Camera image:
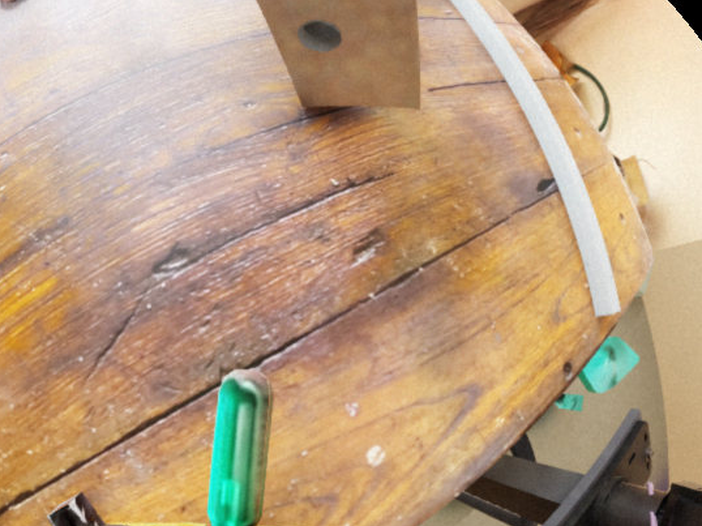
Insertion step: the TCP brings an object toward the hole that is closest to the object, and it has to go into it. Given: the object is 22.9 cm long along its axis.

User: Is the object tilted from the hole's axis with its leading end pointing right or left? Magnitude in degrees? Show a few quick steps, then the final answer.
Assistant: Leading end at (248, 370)
30 mm back along its center line: (239, 459)
If it were straight, that would be at (232, 456)
The difference has a component of 7.7 px right
At about 2.96 px/mm, that's 7.7 / 2.96 = 2.6 mm
Its back end leans asin(2.6 / 30) = 5° that way, so its leading end points left
Answer: Left, 5°
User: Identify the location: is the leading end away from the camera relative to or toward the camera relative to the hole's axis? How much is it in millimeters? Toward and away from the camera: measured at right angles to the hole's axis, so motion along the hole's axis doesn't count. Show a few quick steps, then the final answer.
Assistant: Leading end at (248, 370), hole at (319, 36)
Gap along the axis ≈ 160.5 mm
Pushed straight in, it lands at (316, 45)
Its miss has a component of 9.7 px away from the camera
Scale that way ≈ 1.46 px/mm
Offset = 9.7 / 1.46 = 6.6 mm
Answer: Away, 6.6 mm
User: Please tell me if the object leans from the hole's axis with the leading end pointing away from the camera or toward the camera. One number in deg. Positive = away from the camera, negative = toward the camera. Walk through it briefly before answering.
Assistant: If it were straight, the object would be seen about 89° from end-on
It's seen about 82° from end-on
Its back end leans 89 - 82 = 7° toward the camera, so its leading end points away from the camera
Answer: 7
